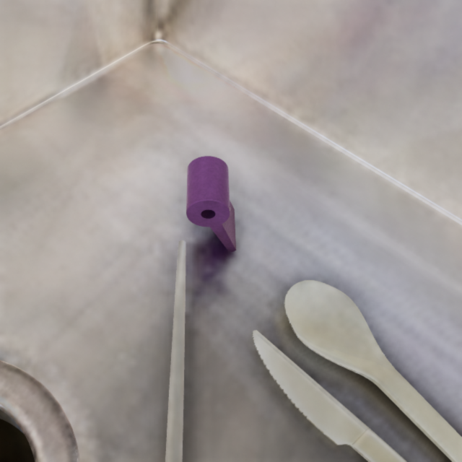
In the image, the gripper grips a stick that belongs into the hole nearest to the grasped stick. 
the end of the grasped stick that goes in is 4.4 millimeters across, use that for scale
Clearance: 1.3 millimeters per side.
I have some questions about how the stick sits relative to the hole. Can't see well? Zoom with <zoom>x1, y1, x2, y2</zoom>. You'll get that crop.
<zoom>140, 190, 240, 290</zoom>
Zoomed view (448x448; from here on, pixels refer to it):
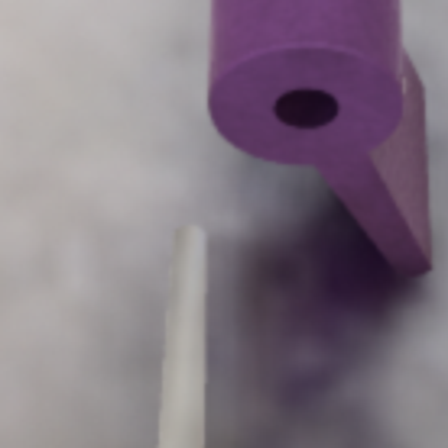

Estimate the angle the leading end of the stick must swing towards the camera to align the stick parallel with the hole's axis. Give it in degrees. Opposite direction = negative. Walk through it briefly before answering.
If it were straight, the stick would be seen about 55° from end-on
It's seen about 50° from end-on
Its rear end leans 55 - 50 = 5° closer to the camera, so its leading end points farther from the camera
=> 5

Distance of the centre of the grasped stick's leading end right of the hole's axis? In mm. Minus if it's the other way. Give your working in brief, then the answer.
Leading end at (189, 231), hole at (306, 108)
Gap along the axis ≈ 12.5 mm
Pushed straight in, it lands at (192, 138)
Its miss has a component of 113.6 px left
Scale that way ≈ 9.21 px/mm
Offset = 113.6 / 9.21 = 12.3 mm
=> -12.3

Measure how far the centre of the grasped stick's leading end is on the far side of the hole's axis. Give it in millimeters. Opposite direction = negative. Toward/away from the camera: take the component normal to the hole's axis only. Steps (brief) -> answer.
Leading end at (189, 231), hole at (306, 108)
Gap along the axis ≈ 12.5 mm
Pushed straight in, it lands at (192, 138)
Its miss has a component of 31.6 px farther from the camera
Scale that way ≈ 5.55 px/mm
Offset = 31.6 / 5.55 = 5.7 mm
=> 5.7

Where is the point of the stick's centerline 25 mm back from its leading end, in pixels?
(182, 423)

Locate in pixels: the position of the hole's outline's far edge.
(305, 128)

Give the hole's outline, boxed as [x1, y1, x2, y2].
[273, 88, 338, 128]

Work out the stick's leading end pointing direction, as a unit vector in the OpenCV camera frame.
[-0.03, -0.75, 0.66]

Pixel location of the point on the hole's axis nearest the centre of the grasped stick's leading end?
(307, 202)
